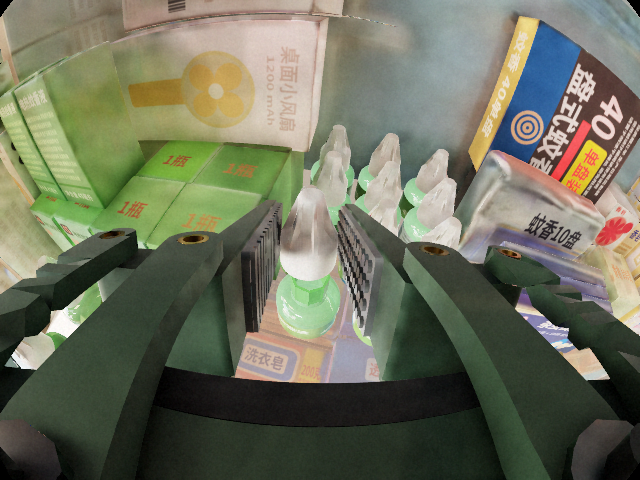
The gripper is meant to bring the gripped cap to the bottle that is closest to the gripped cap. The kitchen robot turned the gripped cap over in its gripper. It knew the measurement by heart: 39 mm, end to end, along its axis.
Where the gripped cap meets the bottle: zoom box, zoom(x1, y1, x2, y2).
zoom(220, 140, 400, 320)
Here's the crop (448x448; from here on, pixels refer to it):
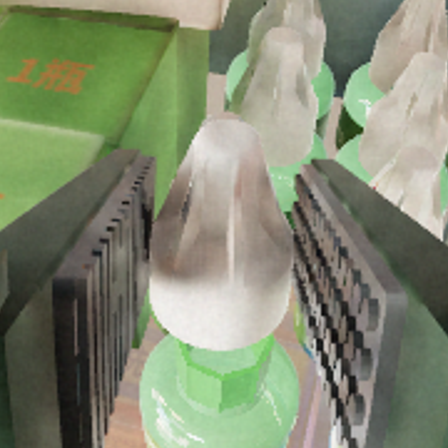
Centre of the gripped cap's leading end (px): [219, 292]
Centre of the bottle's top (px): [225, 336]
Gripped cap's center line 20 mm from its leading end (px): [223, 221]
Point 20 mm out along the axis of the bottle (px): [230, 283]
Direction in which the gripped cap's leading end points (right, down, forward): [-0.07, 0.66, 0.74]
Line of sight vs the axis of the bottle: 31 degrees
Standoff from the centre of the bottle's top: 16 mm
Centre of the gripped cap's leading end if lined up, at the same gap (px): [229, 293]
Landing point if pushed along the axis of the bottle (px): [216, 335]
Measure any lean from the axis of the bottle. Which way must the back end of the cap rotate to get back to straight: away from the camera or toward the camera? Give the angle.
Toward the camera, 4°
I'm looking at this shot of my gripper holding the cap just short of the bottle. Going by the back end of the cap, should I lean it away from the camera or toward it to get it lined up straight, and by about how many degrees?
Toward the camera, 4°
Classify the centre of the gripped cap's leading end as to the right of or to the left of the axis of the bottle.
Left
